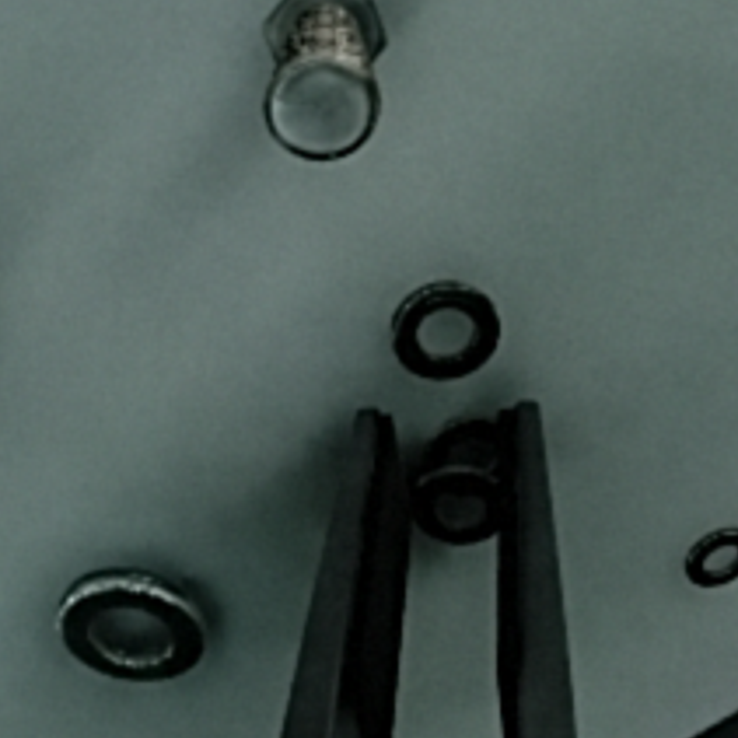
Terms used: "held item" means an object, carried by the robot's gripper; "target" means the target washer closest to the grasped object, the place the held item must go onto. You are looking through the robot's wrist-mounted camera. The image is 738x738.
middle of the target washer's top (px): (472, 459)
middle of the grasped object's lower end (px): (459, 503)
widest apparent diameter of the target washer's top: 98 px
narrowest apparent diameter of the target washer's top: 76 px
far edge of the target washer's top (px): (480, 495)
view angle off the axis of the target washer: 39 deg
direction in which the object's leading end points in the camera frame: [0.09, -0.66, 0.74]
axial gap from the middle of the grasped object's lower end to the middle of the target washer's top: 4 mm
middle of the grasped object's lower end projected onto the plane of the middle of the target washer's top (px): (456, 489)
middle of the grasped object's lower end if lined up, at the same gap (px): (475, 473)
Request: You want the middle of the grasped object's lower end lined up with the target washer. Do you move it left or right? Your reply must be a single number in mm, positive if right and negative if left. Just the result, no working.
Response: 4
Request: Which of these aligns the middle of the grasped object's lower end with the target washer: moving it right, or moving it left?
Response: right
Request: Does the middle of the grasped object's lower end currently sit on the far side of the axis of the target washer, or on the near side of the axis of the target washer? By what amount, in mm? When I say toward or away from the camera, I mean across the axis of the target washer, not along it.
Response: far side, 7 mm
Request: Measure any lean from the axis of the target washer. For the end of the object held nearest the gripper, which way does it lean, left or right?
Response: left
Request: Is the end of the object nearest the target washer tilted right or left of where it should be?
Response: right
